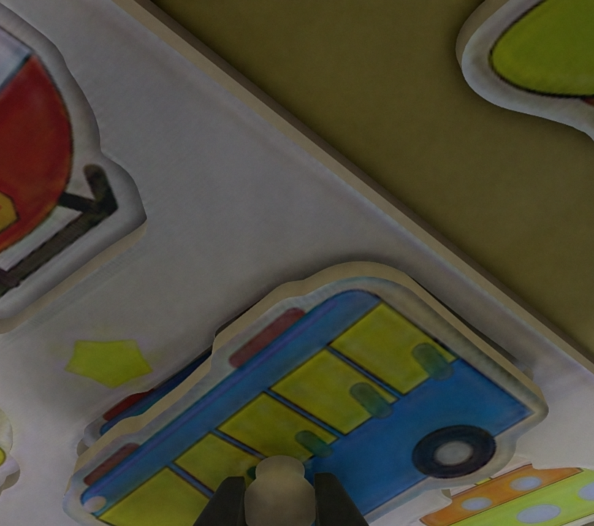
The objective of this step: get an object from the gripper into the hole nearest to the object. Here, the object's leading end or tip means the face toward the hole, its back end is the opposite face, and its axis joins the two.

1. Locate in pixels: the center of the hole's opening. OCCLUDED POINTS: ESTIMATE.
(282,428)

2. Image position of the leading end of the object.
(283,458)

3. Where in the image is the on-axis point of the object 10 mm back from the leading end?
(283,511)

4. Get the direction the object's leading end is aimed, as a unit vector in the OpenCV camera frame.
[-0.05, -0.59, 0.81]

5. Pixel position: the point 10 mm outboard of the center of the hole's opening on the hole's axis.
(283,481)

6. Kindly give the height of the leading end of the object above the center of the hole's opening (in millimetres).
7.3 mm

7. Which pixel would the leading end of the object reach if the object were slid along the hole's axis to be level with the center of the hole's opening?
(282,420)

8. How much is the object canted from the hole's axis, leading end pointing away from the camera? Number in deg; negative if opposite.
9

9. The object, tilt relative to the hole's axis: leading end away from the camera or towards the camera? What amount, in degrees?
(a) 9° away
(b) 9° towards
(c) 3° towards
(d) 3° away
a

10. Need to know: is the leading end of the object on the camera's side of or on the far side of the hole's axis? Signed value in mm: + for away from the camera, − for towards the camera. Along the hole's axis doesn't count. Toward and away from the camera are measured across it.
-2.6

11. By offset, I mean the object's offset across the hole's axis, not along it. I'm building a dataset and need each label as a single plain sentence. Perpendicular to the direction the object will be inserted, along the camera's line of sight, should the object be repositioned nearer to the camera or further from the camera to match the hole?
It should be repositioned further from the camera.

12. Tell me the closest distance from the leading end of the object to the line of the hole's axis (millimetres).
2.6 mm
